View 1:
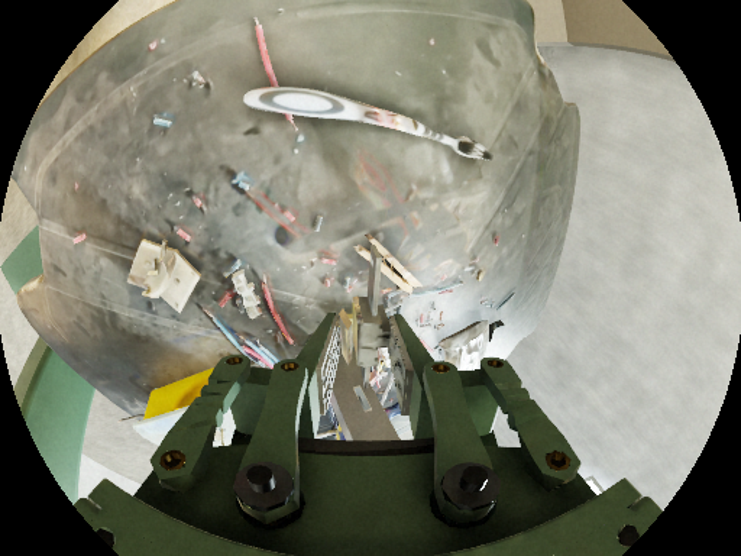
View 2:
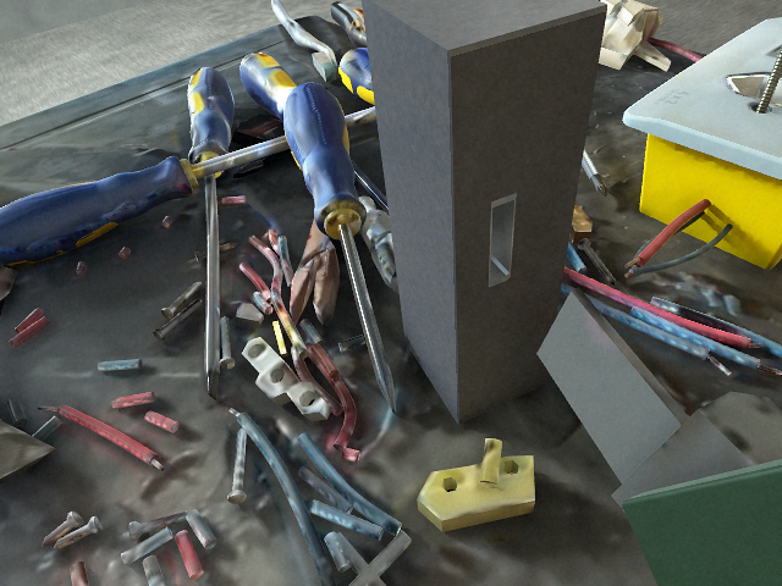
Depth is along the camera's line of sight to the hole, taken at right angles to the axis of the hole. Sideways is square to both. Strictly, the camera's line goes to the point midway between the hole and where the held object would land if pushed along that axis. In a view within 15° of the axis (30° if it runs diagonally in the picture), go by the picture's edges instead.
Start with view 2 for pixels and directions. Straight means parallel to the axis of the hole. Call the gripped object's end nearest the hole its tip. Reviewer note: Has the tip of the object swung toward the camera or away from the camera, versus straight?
The tip has swung 3° toward the camera.
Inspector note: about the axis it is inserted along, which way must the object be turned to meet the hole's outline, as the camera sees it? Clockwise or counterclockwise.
counterclockwise
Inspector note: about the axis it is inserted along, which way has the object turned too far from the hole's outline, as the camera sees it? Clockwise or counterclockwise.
clockwise
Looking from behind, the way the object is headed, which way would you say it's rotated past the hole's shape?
Clockwise.
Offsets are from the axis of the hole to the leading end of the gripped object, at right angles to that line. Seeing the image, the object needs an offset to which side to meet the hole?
The right
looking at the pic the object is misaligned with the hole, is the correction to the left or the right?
to the right
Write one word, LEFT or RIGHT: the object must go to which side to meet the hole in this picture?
RIGHT
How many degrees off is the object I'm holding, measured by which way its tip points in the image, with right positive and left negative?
5°
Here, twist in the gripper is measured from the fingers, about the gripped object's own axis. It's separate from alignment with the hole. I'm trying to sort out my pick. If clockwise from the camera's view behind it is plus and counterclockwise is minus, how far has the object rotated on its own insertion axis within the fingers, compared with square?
-9°
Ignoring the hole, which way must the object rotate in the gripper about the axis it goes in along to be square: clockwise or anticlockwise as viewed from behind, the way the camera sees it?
clockwise
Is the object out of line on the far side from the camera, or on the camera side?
On the far side from the camera, 1 mm.
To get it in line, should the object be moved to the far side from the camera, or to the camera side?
To the camera side, 1 mm.
